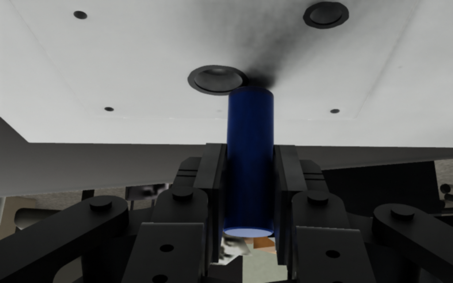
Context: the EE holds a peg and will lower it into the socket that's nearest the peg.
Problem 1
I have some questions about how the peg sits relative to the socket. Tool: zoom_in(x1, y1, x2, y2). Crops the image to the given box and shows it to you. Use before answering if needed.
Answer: zoom_in(140, 40, 360, 260)
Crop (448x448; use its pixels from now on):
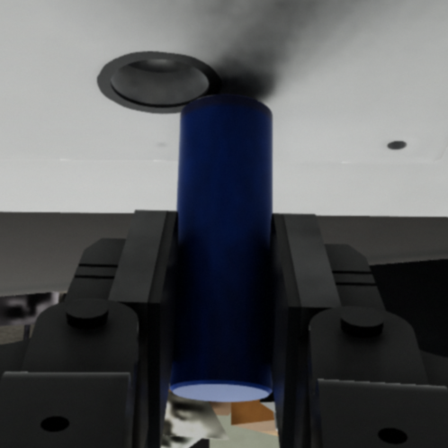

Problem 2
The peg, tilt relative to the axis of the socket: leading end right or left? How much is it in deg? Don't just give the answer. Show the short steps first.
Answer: Leading end at (226, 114)
30 mm back along its center line: (223, 278)
If it were straight, that would be at (225, 277)
The difference has a component of 2.1 px left
At about 6.09 px/mm, that's 2.1 / 6.09 = 0.3 mm
Its rear end leans asin(0.3 / 30) = 1° that way, so its leading end points right
=> 1° right

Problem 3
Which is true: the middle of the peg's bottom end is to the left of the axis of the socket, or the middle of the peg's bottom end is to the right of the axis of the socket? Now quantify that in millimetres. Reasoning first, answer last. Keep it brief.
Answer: Leading end at (226, 114), socket at (159, 84)
Gap along the axis ≈ 3.8 mm
Pushed straight in, it lands at (226, 95)
Its miss has a component of 66.9 px right
Scale that way ≈ 5.7 px/mm
Offset = 66.9 / 5.7 = 11.7 mm
=> 11.7 mm right

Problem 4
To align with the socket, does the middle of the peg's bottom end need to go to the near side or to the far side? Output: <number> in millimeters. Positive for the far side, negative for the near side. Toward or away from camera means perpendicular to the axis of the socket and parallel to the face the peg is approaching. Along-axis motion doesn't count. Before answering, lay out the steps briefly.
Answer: Leading end at (226, 114), socket at (159, 84)
Gap along the axis ≈ 3.8 mm
Pushed straight in, it lands at (226, 95)
Its miss has a component of 9.1 px to the far side
Scale that way ≈ 2.78 px/mm
Offset = 9.1 / 2.78 = 3.3 mm
=> -3.3
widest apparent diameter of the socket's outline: 99 px
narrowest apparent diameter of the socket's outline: 48 px
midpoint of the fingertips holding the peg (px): (222, 286)
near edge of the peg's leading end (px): (228, 92)
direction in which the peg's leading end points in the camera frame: [0.04, -0.93, 0.36]
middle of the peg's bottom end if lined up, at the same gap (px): (159, 103)
